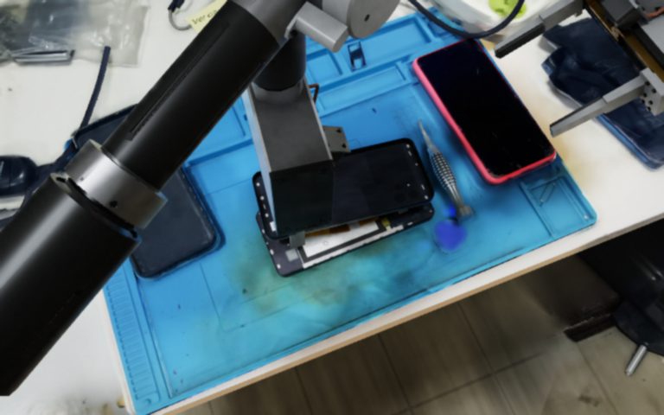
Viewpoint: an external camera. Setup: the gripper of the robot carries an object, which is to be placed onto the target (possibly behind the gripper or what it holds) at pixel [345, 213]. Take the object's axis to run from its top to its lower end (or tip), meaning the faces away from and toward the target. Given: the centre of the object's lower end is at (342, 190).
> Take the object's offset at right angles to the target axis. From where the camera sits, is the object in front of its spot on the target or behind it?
behind
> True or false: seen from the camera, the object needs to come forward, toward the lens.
True
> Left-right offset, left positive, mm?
2.1 mm
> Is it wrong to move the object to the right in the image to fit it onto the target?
No
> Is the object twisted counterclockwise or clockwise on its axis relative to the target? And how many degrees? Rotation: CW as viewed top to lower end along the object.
Clockwise, 7°
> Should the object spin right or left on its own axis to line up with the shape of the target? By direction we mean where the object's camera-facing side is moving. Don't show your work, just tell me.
Right
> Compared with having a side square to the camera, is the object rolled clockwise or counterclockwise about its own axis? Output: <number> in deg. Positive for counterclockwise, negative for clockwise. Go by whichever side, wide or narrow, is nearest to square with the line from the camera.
16
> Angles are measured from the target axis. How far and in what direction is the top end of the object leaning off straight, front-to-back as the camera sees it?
4° away from the camera
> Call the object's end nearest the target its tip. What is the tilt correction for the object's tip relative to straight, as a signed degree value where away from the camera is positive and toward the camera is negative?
+4°
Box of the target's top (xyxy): [252, 154, 438, 278]
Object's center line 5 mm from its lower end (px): (342, 187)
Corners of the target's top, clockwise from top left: (252, 211), (404, 154), (438, 215), (279, 278)
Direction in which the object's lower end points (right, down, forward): [0.01, 0.50, 0.87]
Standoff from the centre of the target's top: 9.7 mm
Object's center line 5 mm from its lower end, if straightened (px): (342, 188)
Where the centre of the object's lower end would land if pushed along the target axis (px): (342, 194)
